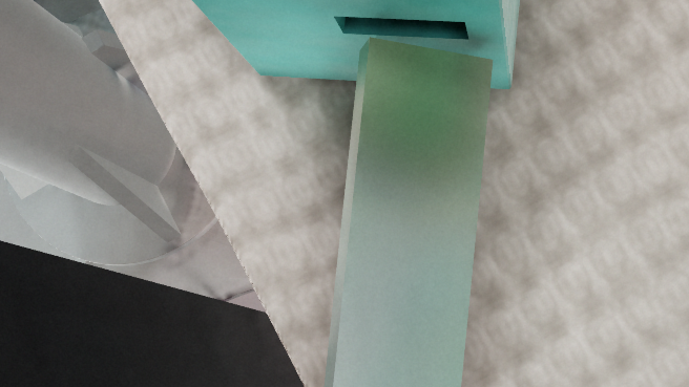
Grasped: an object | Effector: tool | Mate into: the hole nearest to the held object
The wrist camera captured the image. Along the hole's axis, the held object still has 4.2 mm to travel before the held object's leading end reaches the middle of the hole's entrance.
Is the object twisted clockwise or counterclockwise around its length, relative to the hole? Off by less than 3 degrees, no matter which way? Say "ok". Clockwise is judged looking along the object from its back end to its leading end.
clockwise

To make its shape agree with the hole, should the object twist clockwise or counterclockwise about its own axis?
counterclockwise

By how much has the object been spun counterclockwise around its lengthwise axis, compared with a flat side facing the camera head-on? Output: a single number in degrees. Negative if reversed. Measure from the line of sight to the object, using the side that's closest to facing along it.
-14

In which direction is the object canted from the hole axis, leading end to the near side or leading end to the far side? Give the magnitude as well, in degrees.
0 degrees

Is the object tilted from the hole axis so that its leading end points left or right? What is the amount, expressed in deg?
0 degrees
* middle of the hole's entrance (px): (401, 27)
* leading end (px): (425, 54)
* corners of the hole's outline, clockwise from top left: (333, 16), (465, 21), (468, 39), (343, 33)
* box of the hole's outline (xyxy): [333, 16, 468, 39]
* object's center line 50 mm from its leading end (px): (396, 347)
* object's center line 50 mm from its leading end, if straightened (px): (394, 347)
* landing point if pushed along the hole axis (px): (428, 30)
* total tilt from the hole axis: 0 degrees
